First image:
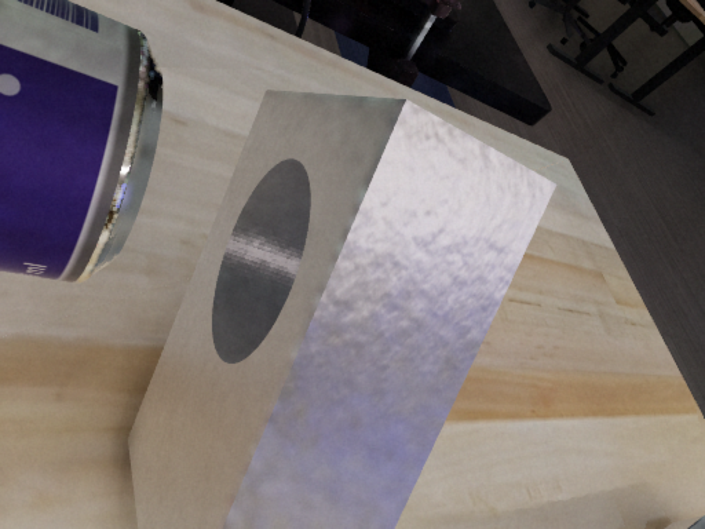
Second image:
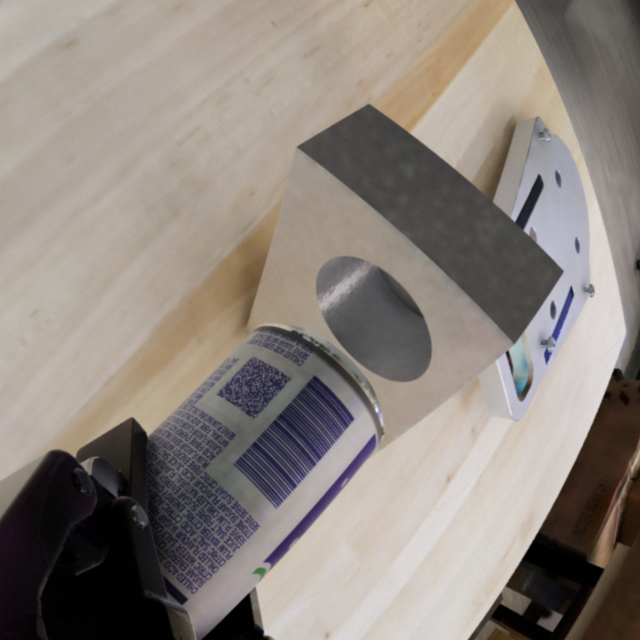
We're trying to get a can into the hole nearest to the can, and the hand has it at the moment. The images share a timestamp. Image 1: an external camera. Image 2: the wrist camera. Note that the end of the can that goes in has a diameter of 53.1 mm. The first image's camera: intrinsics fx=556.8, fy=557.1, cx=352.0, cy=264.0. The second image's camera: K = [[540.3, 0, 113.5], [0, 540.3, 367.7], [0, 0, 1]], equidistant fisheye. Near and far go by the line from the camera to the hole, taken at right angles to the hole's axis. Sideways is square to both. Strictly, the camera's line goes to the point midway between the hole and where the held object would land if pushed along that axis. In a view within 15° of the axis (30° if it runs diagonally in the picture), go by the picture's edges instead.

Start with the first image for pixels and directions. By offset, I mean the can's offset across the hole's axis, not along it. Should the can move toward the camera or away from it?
away

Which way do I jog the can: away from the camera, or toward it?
away

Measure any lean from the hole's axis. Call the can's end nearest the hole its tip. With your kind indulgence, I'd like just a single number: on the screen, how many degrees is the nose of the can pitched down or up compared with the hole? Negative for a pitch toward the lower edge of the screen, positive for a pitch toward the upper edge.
+5°

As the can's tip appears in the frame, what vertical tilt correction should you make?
Tip tilted down

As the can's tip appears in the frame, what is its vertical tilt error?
Tip tilted up

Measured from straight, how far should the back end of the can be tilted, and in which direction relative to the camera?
5°, away from the camera

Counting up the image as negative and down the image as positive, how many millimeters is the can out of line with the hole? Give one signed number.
-10.7 mm

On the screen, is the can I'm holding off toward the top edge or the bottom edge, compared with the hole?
top

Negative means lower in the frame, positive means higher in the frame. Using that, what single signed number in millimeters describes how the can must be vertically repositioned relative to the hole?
-10.7 mm
